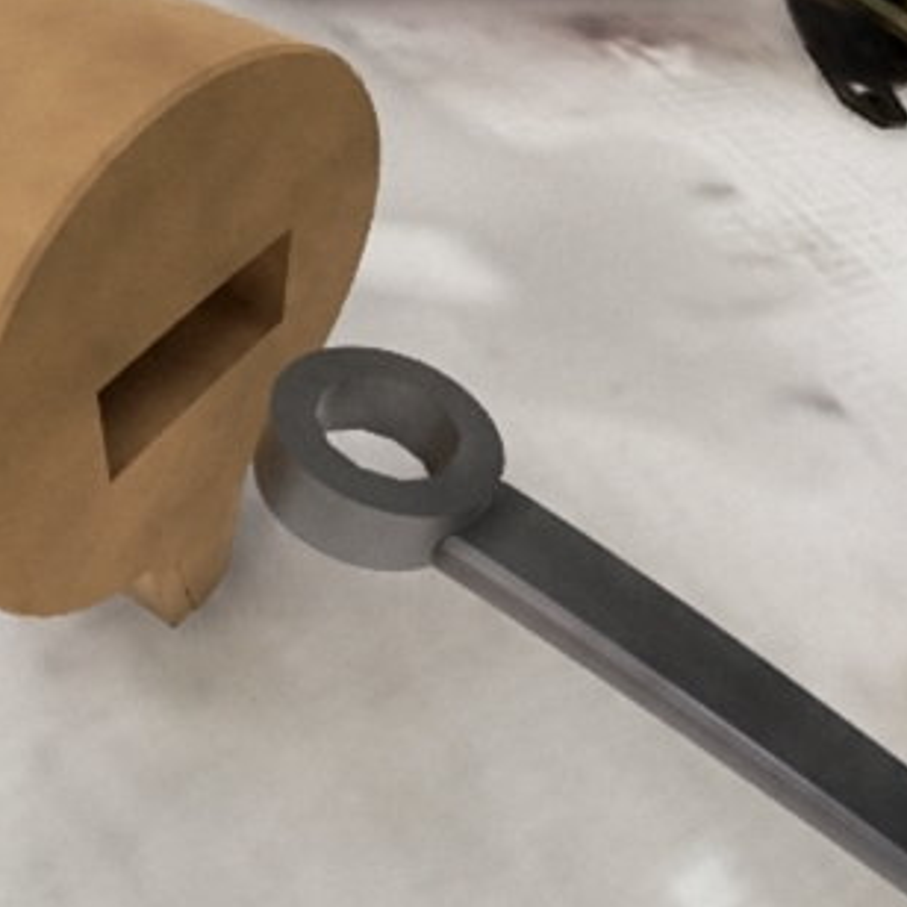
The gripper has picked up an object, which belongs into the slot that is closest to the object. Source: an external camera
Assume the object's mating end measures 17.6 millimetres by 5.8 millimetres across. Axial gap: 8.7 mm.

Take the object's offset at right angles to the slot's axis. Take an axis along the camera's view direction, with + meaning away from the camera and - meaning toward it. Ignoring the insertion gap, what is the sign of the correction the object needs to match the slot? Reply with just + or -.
+

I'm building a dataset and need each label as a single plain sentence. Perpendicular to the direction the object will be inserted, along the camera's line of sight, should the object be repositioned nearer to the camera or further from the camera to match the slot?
It should be repositioned further from the camera.

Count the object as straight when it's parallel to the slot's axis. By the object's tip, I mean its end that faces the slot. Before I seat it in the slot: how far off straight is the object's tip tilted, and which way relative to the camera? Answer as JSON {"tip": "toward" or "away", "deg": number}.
{"tip": "toward", "deg": 3}

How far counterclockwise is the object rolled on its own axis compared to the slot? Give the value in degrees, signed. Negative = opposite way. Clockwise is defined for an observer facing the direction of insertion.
-13

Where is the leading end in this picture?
[280, 393]

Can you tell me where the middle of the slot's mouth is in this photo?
[201, 350]

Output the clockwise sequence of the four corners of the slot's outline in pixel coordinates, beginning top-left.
[96, 392], [292, 226], [283, 319], [110, 483]

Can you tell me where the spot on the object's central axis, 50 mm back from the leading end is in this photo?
[840, 761]

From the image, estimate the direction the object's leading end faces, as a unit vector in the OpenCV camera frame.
[-0.83, -0.55, 0.06]

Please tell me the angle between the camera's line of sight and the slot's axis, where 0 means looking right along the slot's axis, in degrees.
64°

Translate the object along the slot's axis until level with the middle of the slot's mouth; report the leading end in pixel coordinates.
[191, 340]
